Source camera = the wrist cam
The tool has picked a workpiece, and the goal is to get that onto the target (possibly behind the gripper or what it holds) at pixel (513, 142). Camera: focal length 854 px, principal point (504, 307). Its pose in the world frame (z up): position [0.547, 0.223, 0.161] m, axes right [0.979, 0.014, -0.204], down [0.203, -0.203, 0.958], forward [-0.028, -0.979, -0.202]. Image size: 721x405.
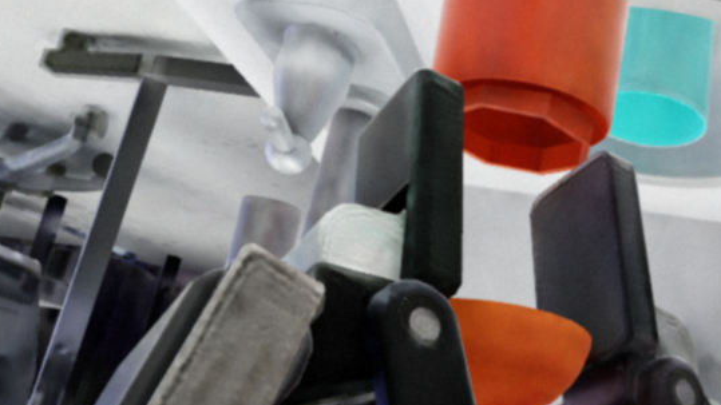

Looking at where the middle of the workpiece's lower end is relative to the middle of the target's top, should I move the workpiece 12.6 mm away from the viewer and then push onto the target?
No. Tilt the workpiece's tail end 5.2 degrees to the left and 6.3 degrees away from the viewer, pivoting on its leading end. Then make that move, and push it straight on.
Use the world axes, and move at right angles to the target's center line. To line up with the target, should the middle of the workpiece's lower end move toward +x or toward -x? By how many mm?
-x, 2.1 mm
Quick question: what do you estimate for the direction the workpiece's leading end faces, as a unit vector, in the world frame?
[-0.10, -0.10, -0.99]
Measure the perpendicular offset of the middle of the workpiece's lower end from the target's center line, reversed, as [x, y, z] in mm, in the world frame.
[-2.1, -12.5, 0.0]
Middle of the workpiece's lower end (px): (480, 329)
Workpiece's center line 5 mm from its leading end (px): (476, 360)
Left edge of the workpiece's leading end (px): (369, 315)
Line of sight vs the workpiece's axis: 73.9 degrees
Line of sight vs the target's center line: 67.5 degrees
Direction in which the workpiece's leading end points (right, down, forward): [0.11, -0.95, 0.31]
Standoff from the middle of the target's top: 37.3 mm
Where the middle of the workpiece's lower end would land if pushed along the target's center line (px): (527, 115)
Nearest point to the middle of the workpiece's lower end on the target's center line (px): (469, 340)
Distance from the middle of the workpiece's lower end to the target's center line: 12.7 mm
